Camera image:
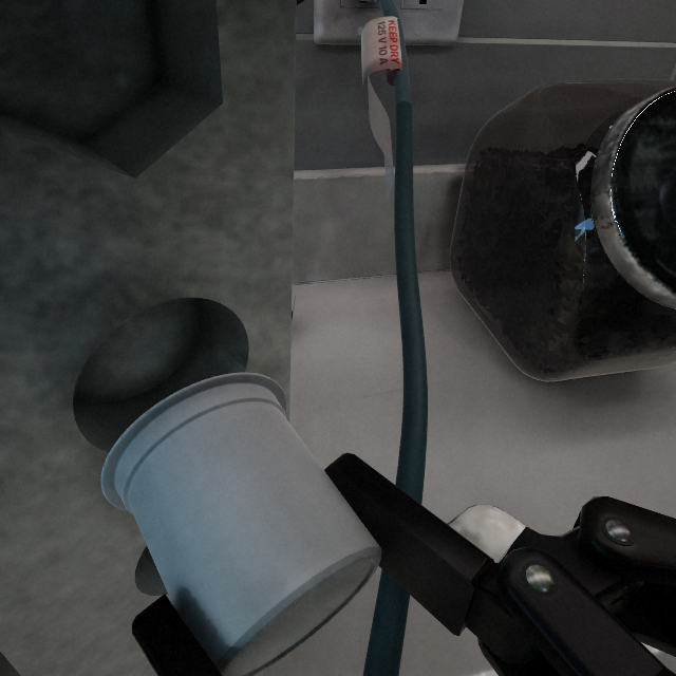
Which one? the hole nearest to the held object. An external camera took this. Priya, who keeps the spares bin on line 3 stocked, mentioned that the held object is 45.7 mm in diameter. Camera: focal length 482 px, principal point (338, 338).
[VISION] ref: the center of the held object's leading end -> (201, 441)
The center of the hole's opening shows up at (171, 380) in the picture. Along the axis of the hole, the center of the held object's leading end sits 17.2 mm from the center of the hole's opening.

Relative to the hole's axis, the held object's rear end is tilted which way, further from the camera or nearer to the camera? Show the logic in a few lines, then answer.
Leading end at (201, 441)
30 mm back along its center line: (263, 548)
If it were straight, that would be at (277, 529)
The difference has a component of 5.3 px further from the camera
At about 2.07 px/mm, that's 5.3 / 2.07 = 2.6 mm
Its rear end leans asin(2.6 / 30) = 5° that way, so its leading end points nearer to the camera
Final answer: Further
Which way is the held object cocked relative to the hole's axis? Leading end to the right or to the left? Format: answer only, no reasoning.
Right
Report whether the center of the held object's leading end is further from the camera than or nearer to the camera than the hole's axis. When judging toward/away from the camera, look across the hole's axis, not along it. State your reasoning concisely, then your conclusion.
Leading end at (201, 441), hole at (171, 380)
Gap along the axis ≈ 17.2 mm
Pushed straight in, it lands at (167, 401)
Its miss has a component of 13.8 px further from the camera
Scale that way ≈ 2.75 px/mm
Offset = 13.8 / 2.75 = 5.0 mm
Final answer: Further
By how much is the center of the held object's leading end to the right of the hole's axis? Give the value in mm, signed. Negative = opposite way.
-4.3
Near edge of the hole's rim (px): (122, 321)
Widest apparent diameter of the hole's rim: 194 px
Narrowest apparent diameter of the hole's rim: 133 px
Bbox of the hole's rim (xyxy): [73, 298, 248, 455]
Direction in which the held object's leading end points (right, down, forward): [-0.58, -0.62, 0.53]
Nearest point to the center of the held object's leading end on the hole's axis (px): (207, 419)
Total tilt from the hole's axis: 10°
